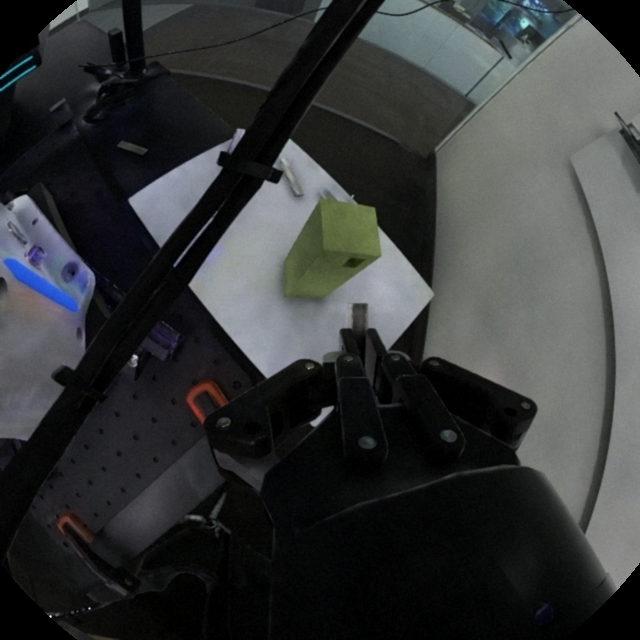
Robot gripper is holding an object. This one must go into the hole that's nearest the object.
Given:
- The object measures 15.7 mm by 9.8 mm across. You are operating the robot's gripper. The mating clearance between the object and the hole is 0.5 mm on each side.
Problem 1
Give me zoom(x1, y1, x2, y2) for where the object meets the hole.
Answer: zoom(260, 230, 400, 370)
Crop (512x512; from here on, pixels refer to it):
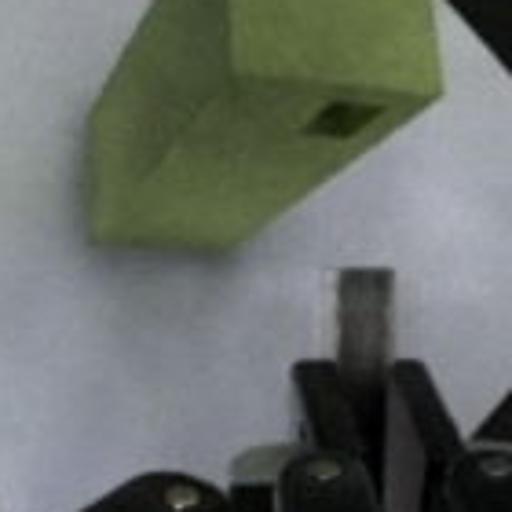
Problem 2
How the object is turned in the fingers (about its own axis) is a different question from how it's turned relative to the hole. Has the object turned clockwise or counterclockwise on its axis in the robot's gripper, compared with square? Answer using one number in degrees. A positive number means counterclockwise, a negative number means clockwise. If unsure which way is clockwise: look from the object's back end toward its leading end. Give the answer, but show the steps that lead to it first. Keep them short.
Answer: Across its leading end, its midline runs from (325, 267) to (380, 267)
Square in the fingers, that would run from (325, 267) to (382, 267)
So it's rolled about 8° clockwise
Final answer: -8
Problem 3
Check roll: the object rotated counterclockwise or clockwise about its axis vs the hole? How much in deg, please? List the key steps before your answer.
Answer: Across its leading end, its midline runs from (325, 267) to (380, 267)
Matched to the hole, that would run from (327, 266) to (379, 268)
So it's rolled about 9° counterclockwise
Final answer: counterclockwise, 9 degrees
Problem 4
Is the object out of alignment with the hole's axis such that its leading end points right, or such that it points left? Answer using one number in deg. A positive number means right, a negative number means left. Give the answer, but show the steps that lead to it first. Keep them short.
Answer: Leading end at (353, 267)
20 mm back along its center line: (352, 385)
If it were straight, that would be at (362, 385)
The difference has a component of 9.7 px left
At about 5.95 px/mm, that's 9.7 / 5.95 = 1.6 mm
Its back end leans asin(1.6 / 20) = 5° that way, so its leading end points right
Final answer: 5
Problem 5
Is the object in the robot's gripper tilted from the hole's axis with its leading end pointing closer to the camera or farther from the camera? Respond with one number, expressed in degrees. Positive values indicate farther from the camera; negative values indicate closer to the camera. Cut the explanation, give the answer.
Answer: -10
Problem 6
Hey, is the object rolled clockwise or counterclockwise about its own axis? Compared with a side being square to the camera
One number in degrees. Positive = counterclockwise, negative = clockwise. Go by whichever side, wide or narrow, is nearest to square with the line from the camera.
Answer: -17
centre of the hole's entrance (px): (341, 121)
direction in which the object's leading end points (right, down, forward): [0.01, -1.00, -0.02]
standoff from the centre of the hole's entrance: 26.5 mm
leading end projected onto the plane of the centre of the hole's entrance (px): (341, 121)
